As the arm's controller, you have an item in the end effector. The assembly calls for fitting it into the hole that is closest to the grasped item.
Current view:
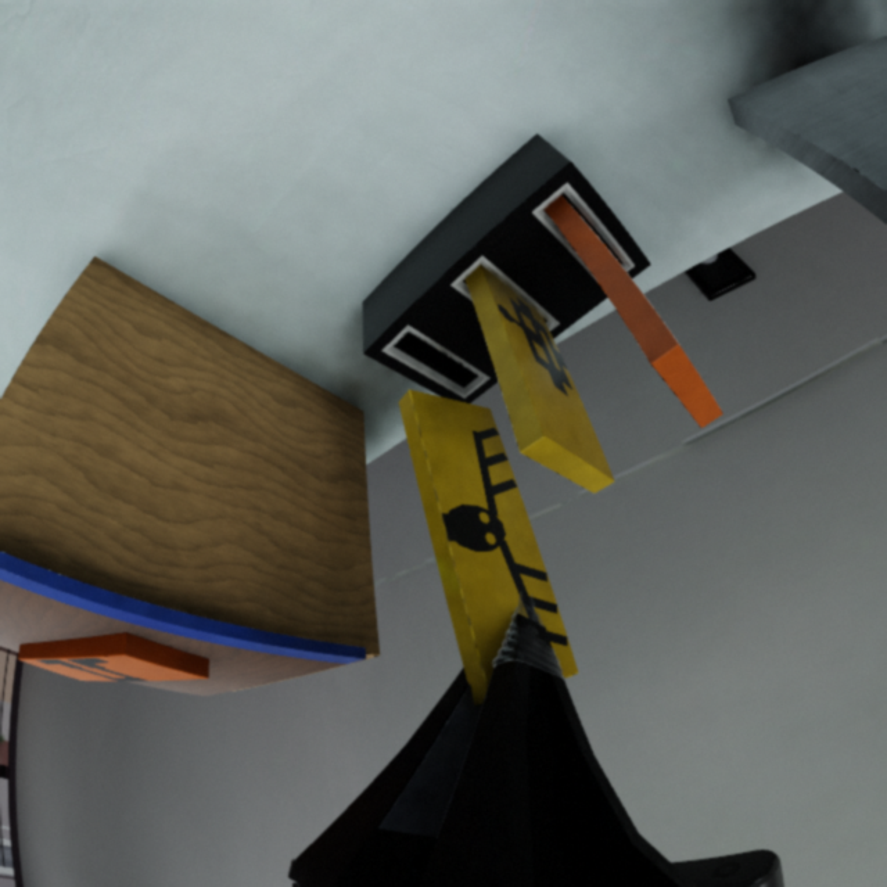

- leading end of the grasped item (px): [446, 404]
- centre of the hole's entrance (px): [438, 364]
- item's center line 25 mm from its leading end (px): [466, 470]
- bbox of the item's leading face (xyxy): [397, 388, 490, 419]
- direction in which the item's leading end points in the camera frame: [-0.24, -0.83, 0.50]
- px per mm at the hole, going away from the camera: 2.0

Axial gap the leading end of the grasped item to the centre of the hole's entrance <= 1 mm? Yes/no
no
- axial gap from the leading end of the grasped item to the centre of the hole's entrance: 19.7 mm
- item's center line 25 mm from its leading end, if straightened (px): [458, 466]
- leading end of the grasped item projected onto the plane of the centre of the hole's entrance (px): [438, 364]

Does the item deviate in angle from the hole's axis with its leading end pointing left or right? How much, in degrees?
5° left

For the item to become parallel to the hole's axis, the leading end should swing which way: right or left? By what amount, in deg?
5° right

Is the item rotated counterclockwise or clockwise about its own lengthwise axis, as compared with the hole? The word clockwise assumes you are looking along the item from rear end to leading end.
counterclockwise

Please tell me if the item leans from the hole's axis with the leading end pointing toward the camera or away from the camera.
toward

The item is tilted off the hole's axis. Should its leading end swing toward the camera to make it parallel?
no

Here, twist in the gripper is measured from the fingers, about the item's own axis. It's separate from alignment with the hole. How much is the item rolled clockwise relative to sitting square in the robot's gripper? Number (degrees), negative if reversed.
-6
